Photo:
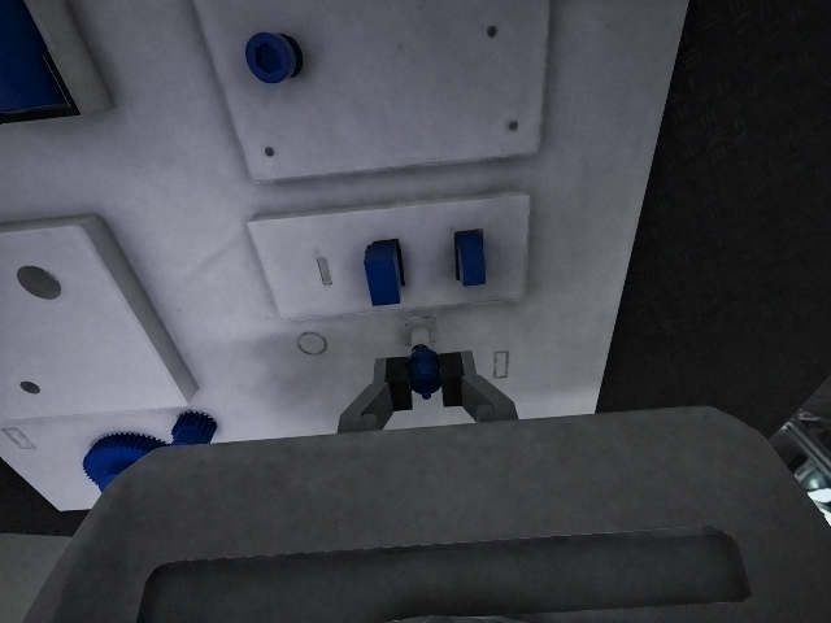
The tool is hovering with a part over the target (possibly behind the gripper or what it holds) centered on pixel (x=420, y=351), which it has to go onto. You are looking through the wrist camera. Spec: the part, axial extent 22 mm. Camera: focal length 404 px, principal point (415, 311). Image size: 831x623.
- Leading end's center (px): (424, 360)
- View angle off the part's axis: 43 degrees
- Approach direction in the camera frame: [-0.01, -0.57, 0.82]
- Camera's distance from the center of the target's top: 19.6 cm
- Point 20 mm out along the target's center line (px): (421, 380)
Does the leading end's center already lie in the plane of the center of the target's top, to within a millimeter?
No
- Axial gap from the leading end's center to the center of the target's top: 11.5 mm
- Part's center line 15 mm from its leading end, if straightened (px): (425, 384)
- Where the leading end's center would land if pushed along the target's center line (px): (423, 344)
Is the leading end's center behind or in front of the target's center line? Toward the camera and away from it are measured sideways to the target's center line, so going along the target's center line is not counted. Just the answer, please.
In front
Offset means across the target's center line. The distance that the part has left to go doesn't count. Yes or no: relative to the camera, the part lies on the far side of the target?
No
